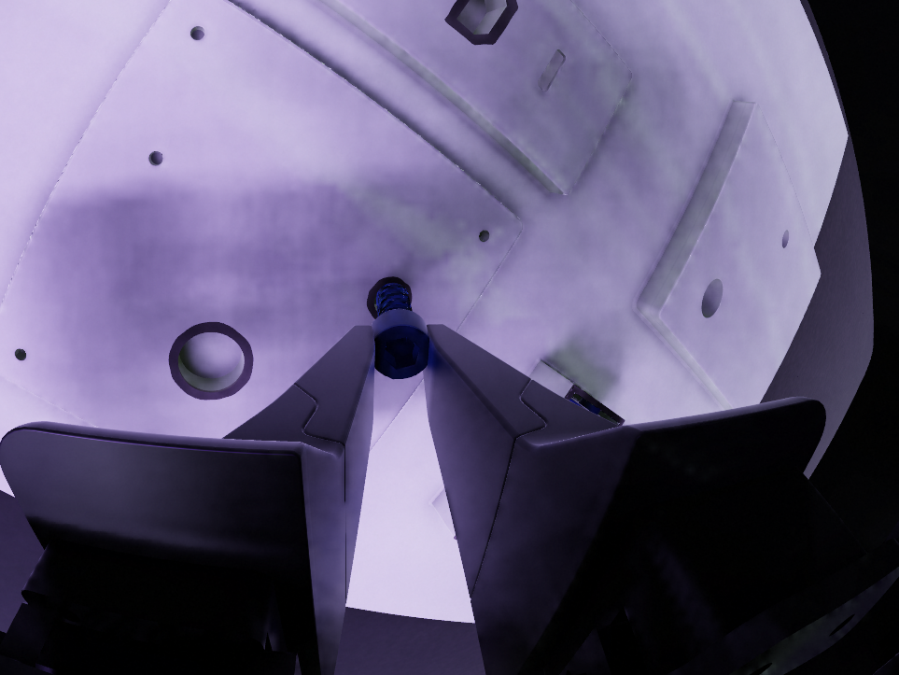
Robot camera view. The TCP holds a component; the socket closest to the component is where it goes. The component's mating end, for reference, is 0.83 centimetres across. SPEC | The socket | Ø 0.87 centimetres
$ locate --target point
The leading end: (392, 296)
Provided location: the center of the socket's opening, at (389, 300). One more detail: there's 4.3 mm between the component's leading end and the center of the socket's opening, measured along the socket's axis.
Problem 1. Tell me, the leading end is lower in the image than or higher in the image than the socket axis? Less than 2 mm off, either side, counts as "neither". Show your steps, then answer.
Leading end at (392, 296), socket at (389, 300)
Gap along the axis ≈ 4.3 mm
Pushed straight in, it lands at (386, 291)
Its miss has a component of 9.0 px toward the top of the picture
Scale that way ≈ 3.62 px/mm
Offset = 9.0 / 3.62 = 2.5 mm
=> Higher

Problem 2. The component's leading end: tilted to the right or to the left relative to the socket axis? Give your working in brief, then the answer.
Leading end at (392, 296)
20 mm back along its center line: (398, 334)
If it were straight, that would be at (424, 325)
The difference has a component of 24.5 px to the left
At about 4.24 px/mm, that's 24.5 / 4.24 = 5.8 mm
Its back end leans asin(5.8 / 20) = 17° that way, so its leading end points to the right
=> Right

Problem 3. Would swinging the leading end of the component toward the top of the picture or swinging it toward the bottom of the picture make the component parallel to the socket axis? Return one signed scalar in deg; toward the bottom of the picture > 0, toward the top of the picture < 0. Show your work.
Leading end at (392, 296)
20 mm back along its center line: (398, 334)
If it were straight, that would be at (424, 325)
The difference has a component of 7.9 px toward the bottom of the picture
At about 4.25 px/mm, that's 7.9 / 4.25 = 1.9 mm
Its back end leans asin(1.9 / 20) = 5° that way, so its leading end points toward the top of the picture
=> 5
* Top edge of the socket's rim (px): (390, 284)
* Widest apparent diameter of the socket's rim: 33 px
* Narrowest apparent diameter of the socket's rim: 29 px
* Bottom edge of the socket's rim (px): (389, 316)
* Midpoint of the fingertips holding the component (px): (392, 347)
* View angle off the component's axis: 24 degrees
